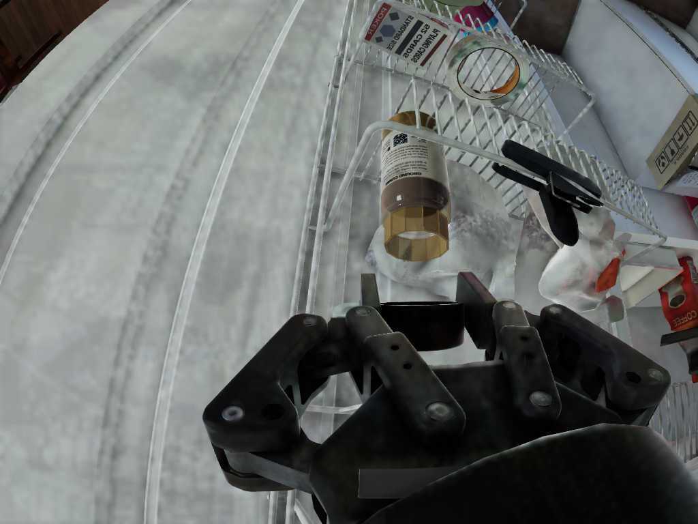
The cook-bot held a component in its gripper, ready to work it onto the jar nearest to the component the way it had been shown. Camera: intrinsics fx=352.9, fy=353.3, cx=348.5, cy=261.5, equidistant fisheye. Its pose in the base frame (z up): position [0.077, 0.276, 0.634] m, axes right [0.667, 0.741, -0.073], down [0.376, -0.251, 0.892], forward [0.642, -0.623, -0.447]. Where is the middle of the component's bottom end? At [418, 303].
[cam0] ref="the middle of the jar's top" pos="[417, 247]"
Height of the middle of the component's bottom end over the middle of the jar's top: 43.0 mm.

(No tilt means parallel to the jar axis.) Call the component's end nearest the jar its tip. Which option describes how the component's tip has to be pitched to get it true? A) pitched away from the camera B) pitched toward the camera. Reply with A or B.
A
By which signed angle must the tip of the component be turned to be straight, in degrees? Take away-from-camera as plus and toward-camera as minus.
+23°
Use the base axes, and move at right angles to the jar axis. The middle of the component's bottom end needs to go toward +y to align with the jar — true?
no
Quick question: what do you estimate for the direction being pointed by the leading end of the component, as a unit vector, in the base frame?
[-0.33, 0.20, -0.92]
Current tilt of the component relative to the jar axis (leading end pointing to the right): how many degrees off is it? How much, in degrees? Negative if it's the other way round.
0
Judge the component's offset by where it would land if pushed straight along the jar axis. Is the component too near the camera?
Yes
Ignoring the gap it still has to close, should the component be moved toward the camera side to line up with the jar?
No
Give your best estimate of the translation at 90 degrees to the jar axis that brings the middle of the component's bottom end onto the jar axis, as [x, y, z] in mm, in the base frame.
[18.7, -11.9, 0.0]
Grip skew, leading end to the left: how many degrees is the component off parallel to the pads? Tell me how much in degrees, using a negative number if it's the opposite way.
-1
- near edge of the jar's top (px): [416, 229]
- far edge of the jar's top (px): [417, 261]
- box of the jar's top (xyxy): [384, 229, 449, 261]
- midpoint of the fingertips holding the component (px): [415, 289]
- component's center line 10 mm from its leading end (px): [418, 324]
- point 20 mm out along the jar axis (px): [417, 278]
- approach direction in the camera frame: [0.07, -0.89, 0.45]
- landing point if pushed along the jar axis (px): [417, 226]
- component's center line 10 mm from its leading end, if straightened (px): [418, 323]
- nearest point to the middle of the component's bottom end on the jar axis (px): [417, 317]
